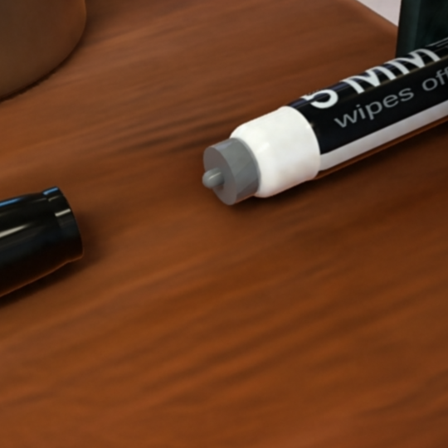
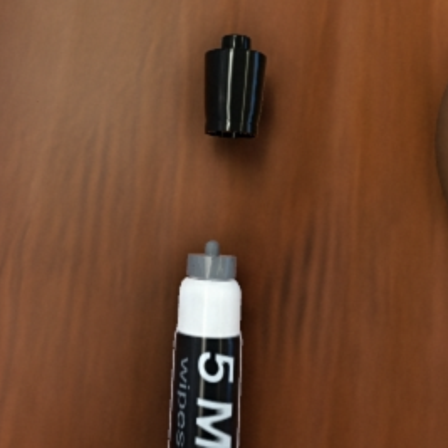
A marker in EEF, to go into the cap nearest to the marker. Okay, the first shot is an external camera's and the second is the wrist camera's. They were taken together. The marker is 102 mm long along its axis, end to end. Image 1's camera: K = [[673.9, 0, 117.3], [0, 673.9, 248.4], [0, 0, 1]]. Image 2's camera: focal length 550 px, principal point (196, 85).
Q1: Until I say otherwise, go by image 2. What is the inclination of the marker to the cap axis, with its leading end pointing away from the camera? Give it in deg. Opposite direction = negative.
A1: 2
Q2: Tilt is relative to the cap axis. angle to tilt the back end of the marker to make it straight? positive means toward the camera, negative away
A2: -2°
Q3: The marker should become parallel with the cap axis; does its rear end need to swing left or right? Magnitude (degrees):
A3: 1° left
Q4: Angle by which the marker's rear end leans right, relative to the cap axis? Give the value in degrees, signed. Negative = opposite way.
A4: 1
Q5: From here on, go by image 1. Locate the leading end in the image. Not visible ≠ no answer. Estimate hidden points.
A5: (203, 182)
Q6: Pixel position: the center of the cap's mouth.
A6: (68, 221)
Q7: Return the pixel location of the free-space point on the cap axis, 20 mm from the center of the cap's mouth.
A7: (157, 188)
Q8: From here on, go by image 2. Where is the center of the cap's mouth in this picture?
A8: (230, 135)
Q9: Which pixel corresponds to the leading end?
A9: (212, 240)
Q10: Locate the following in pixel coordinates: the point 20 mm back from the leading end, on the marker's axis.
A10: (209, 319)
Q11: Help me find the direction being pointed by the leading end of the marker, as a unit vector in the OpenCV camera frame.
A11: [0.05, -0.97, 0.24]
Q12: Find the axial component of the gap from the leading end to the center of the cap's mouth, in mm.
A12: 29.1
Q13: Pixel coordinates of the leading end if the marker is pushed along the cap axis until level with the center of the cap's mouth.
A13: (219, 134)
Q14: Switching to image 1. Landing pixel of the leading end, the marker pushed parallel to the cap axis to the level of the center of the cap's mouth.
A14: (74, 231)
